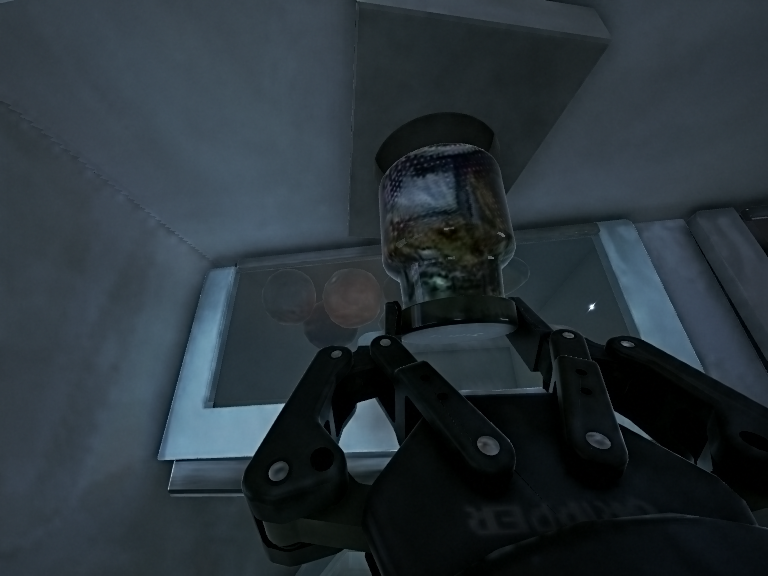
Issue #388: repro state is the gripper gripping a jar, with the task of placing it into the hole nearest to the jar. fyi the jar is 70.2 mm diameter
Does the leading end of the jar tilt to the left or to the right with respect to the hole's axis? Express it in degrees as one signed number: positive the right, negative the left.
0

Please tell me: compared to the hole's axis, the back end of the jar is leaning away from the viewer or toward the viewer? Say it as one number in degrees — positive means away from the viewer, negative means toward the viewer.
7

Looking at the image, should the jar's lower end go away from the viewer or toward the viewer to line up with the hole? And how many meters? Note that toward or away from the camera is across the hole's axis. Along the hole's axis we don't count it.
Toward, 0.0052 m

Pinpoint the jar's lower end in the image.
(437, 184)

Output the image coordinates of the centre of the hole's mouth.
(435, 170)

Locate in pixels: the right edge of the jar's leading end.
(496, 172)

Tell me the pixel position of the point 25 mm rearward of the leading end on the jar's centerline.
(441, 221)

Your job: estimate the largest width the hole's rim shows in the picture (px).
129 px

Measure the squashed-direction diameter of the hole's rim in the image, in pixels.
95 px

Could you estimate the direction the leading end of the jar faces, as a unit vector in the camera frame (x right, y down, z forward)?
[-0.05, -0.95, 0.32]

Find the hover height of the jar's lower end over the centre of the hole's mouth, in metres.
0.0058 m

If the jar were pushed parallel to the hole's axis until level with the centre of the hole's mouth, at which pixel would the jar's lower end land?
(436, 177)

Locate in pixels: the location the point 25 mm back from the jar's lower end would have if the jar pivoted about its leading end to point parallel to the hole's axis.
(441, 218)
